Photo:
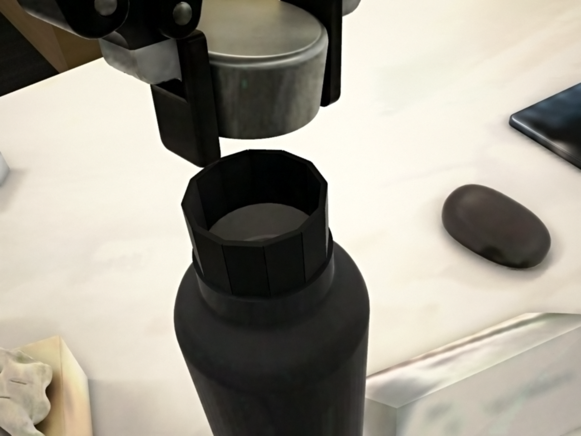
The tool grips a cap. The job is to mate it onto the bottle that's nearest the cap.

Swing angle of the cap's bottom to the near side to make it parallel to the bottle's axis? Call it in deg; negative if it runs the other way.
-3
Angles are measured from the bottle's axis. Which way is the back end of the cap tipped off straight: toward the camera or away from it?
The back end is tipped away from the camera.
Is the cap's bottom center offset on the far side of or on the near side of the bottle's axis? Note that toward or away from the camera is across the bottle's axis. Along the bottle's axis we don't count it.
Far side
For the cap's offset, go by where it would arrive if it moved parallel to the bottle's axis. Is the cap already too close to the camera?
No
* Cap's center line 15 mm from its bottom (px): (243, 52)
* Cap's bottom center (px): (242, 96)
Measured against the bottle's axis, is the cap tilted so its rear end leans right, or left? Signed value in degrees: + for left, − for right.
-9
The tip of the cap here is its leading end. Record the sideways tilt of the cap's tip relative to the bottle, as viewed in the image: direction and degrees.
Left, 9°
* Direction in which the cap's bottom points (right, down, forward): [-0.08, 0.75, 0.65]
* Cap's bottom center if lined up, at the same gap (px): (248, 154)
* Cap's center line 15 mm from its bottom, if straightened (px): (235, 53)
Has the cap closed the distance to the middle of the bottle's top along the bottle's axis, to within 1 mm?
No
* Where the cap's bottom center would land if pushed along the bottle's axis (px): (247, 133)
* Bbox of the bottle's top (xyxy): [181, 148, 327, 246]
